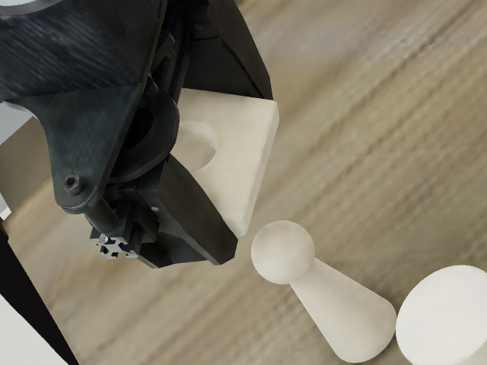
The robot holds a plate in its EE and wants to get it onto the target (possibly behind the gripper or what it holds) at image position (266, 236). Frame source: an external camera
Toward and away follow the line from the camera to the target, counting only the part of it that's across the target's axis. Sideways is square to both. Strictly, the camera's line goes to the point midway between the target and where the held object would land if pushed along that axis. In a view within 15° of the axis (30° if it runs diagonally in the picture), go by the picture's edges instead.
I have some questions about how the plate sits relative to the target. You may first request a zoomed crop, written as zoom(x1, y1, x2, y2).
zoom(80, 40, 330, 290)
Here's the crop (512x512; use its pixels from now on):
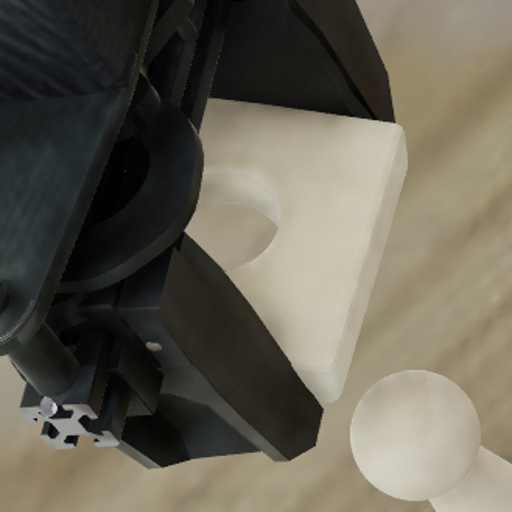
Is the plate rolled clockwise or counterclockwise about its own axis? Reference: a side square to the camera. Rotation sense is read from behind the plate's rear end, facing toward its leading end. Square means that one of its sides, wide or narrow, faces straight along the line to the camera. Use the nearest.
clockwise
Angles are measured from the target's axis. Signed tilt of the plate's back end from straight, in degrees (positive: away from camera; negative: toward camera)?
-22°
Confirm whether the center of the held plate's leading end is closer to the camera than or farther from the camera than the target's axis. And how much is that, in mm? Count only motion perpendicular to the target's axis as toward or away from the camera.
farther, 6 mm
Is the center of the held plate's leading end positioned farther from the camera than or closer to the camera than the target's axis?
farther
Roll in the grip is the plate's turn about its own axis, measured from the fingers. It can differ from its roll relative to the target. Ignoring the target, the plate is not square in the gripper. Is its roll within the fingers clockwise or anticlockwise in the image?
Clockwise
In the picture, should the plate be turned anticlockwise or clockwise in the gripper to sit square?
anticlockwise
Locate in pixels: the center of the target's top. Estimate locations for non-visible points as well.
x=381, y=403
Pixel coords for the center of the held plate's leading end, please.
x=224, y=259
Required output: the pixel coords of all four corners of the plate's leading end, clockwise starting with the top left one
x=112, y=118, x=410, y=162, x=343, y=409, x=32, y=358
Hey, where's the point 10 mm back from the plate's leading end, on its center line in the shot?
x=217, y=220
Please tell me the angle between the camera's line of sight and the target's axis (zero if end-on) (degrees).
48 degrees
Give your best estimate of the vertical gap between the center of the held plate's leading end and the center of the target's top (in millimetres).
36 mm
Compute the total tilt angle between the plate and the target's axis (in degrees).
29 degrees
